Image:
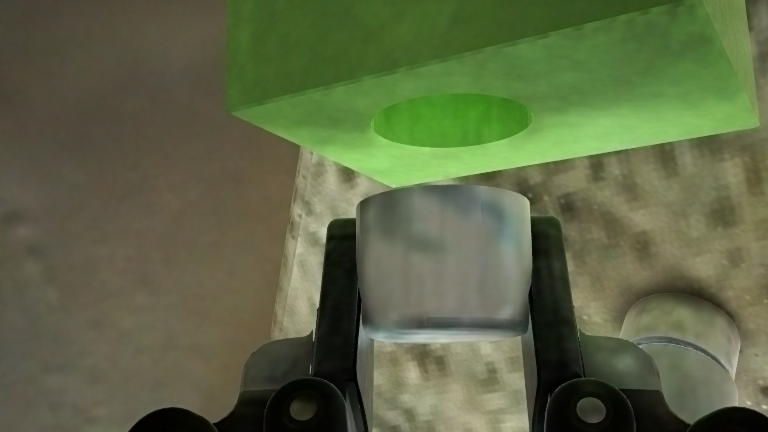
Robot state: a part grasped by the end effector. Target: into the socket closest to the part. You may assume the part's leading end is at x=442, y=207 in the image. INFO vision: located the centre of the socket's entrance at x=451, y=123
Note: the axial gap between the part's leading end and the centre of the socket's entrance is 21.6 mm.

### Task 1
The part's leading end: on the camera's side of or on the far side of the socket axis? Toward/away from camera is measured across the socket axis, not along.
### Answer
Camera's side

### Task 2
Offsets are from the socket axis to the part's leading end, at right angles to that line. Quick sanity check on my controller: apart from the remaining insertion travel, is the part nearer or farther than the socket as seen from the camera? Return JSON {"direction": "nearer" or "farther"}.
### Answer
{"direction": "nearer"}

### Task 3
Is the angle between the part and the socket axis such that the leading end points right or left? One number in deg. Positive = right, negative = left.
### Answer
0

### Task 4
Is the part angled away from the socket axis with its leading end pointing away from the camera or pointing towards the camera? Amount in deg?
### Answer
0°
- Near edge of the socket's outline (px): x=451, y=93
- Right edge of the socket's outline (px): x=533, y=119
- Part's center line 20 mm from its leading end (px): x=445, y=320
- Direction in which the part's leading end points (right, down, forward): [-0.01, -0.97, 0.24]
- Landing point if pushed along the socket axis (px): x=438, y=93
